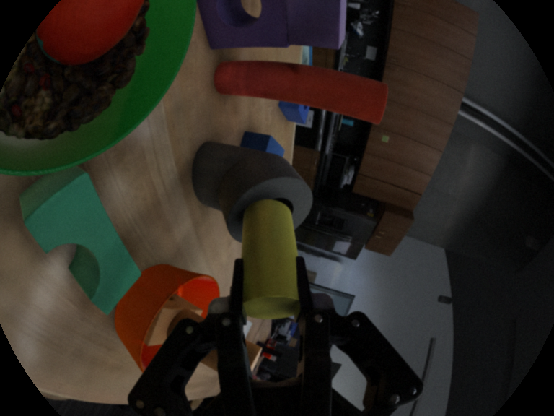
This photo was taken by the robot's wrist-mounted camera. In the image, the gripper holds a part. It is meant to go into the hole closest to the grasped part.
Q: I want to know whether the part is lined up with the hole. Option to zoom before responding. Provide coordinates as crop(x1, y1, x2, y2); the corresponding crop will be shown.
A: crop(200, 150, 390, 340)
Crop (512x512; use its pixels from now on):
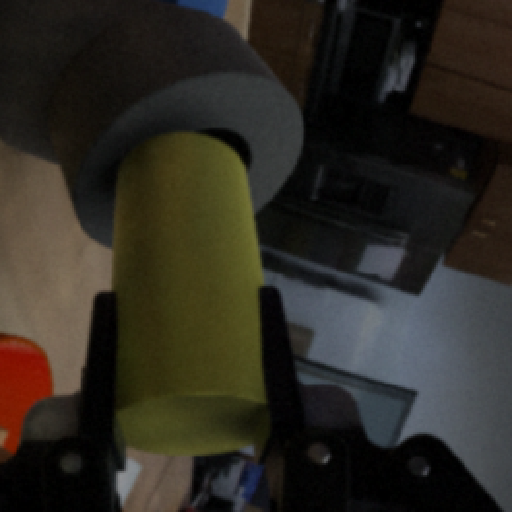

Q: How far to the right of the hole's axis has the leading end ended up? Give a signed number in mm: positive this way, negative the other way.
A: -4.2

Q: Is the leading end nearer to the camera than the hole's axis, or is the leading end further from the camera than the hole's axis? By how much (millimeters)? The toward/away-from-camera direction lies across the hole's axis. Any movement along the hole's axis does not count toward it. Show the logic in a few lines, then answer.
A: Leading end at [182, 181], hole at [195, 177]
Gap along the axis ≈ 7.7 mm
Pushed straight in, it lands at [173, 163]
Its miss has a component of 21.9 px nearer to the camera
Scale that way ≈ 2.05 px/mm
Offset = 21.9 / 2.05 = 10.7 mm
=> 10.7 mm nearer

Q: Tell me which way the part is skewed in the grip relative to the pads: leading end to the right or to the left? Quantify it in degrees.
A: 0°

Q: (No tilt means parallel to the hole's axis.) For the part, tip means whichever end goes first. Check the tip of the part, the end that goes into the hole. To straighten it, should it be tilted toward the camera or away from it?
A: Toward the camera

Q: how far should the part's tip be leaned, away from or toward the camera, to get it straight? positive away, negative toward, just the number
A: -9°

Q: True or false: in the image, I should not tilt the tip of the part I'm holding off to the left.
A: False

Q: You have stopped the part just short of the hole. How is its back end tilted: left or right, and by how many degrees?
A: Left, 18°
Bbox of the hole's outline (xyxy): [136, 128, 251, 219]
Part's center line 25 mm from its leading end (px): [184, 249]
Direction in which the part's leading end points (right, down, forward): [-0.06, -0.68, 0.73]
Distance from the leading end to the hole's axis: 11.5 mm
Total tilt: 20°
